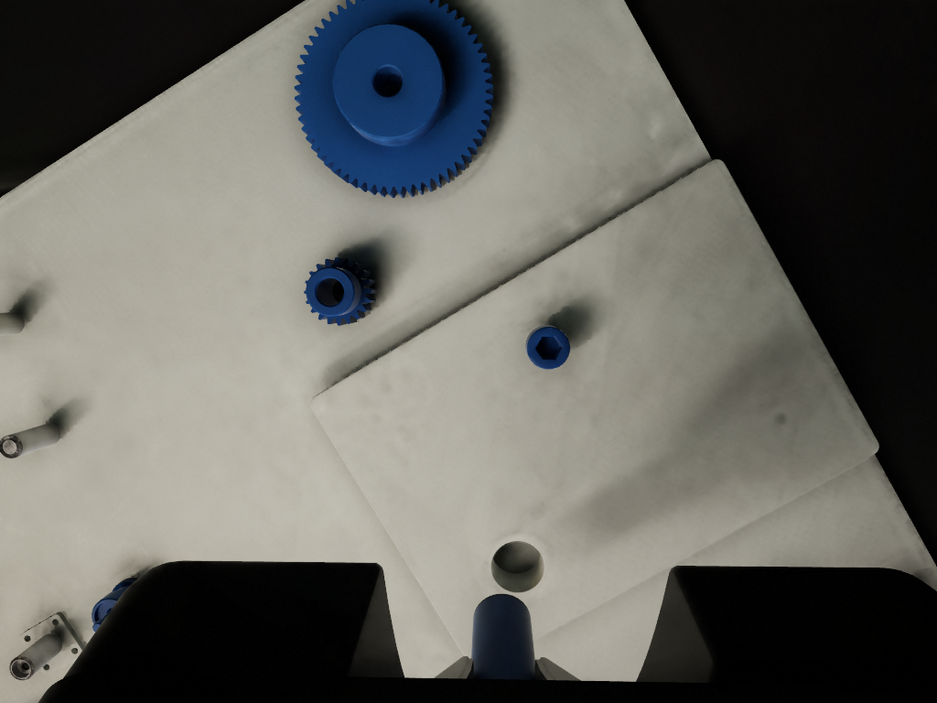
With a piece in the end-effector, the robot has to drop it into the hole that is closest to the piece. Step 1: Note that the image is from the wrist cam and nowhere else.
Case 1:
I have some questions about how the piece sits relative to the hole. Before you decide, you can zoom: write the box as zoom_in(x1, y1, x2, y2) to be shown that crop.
zoom_in(430, 493, 640, 703)
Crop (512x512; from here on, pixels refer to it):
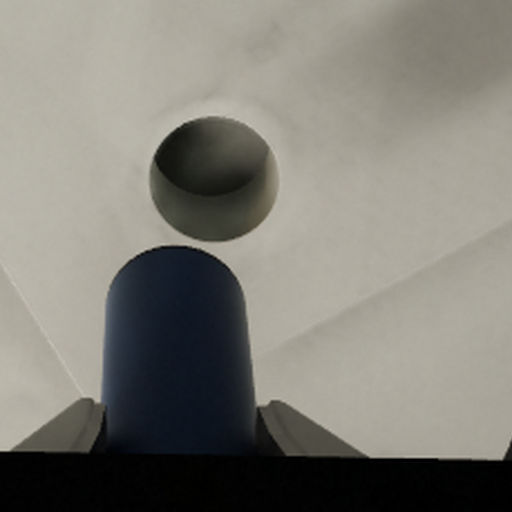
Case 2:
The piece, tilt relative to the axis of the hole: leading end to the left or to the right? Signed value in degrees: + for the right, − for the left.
+1
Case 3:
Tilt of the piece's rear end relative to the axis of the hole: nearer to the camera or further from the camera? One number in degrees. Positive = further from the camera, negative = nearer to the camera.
+4
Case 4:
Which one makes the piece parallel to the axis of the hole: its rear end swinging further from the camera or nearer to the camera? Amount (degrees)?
nearer, 4 deg
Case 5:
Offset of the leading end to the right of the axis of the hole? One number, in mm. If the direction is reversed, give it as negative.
-5.9
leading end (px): x=175, y=307
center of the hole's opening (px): x=214, y=179
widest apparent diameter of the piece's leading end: 141 px
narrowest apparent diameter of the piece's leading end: 128 px
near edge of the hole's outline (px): x=209, y=117
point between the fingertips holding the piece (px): x=172, y=439
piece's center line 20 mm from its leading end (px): x=178, y=421
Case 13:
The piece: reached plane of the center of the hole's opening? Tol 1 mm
no
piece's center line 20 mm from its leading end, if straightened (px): x=179, y=408
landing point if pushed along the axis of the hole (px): x=170, y=180
